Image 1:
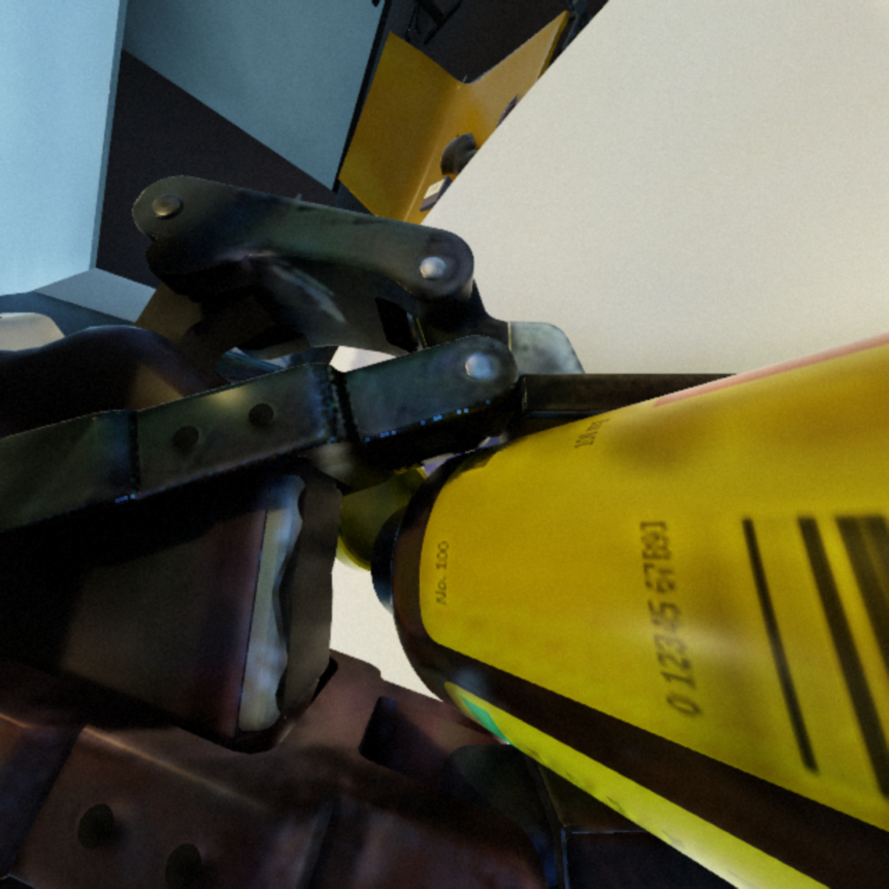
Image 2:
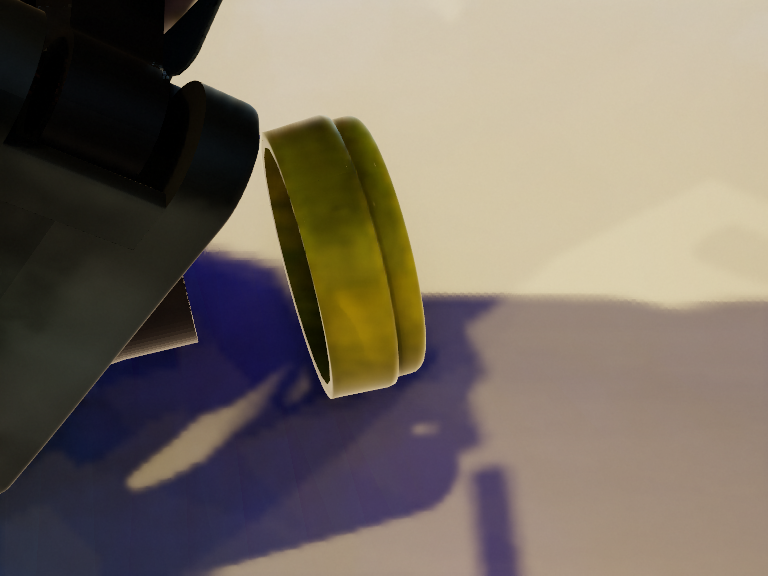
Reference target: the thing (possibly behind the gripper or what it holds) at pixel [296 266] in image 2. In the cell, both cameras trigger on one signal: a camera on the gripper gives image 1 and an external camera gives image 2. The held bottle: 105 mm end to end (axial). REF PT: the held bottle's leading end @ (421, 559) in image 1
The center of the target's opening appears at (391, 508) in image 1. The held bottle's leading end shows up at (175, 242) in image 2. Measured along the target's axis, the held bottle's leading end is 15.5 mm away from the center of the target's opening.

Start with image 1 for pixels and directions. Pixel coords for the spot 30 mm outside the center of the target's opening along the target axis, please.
(452, 498)
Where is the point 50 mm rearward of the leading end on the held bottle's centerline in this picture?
(606, 577)
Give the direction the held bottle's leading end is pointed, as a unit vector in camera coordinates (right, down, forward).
[-0.63, 0.22, 0.75]
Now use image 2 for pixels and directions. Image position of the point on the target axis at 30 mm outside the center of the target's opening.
(87, 320)
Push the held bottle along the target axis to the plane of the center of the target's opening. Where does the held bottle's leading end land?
(275, 217)
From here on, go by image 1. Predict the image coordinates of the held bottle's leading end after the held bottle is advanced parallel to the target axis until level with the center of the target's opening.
(392, 557)
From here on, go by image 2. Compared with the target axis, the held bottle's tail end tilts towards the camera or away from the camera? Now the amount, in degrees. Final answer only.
away, 1°
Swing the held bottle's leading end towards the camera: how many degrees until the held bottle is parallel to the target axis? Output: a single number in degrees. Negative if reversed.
-1
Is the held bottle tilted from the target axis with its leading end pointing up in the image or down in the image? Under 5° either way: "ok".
ok
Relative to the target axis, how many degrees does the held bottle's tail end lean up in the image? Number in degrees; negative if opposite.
1
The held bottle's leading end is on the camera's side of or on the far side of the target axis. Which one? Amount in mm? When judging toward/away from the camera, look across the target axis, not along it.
far side, 13 mm
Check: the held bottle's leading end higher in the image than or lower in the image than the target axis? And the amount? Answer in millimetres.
higher, 8 mm
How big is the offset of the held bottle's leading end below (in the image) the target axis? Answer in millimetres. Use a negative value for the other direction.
-8
